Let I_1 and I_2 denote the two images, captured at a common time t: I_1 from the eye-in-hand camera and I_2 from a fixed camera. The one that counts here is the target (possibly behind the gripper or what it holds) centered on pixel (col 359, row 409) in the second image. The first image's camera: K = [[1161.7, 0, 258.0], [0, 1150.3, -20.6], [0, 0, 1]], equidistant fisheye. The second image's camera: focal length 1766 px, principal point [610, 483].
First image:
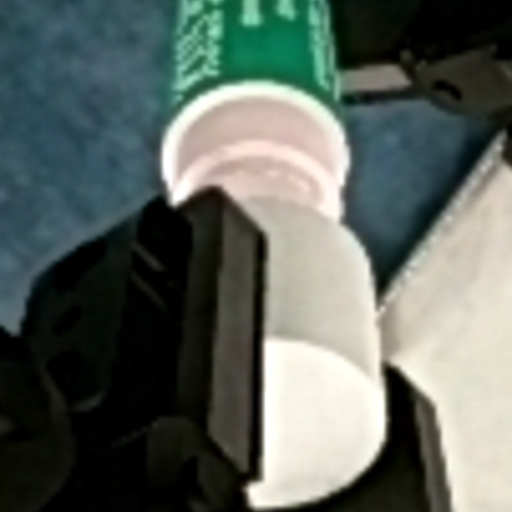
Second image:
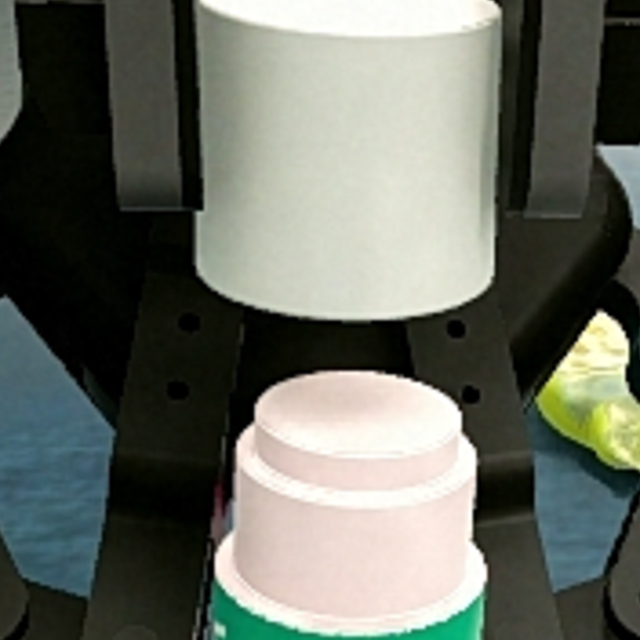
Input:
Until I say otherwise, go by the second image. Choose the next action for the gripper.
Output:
Shift the grasped cap 1.7 mm right. Then push it straight on.
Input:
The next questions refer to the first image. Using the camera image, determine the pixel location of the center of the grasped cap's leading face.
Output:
[259, 286]
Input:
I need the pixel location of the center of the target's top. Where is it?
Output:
[256, 233]
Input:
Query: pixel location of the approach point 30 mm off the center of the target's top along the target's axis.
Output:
[260, 399]
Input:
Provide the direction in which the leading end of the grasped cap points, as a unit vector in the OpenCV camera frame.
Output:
[0.00, -0.40, 0.92]
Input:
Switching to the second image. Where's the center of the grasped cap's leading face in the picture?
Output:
[346, 268]
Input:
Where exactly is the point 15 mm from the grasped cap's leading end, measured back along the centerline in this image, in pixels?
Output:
[348, 103]
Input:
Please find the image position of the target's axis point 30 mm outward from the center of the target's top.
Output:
[372, 87]
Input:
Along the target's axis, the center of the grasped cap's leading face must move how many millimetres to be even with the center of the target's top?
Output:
13.2 mm
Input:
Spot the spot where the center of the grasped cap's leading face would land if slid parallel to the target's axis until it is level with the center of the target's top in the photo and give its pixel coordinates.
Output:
[341, 403]
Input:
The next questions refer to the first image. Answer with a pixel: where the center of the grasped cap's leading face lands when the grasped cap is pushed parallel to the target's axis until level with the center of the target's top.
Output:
[257, 220]
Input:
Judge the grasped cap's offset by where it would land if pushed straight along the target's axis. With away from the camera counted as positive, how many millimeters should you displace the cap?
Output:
2.1 mm
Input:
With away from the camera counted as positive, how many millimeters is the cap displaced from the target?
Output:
-2.1 mm
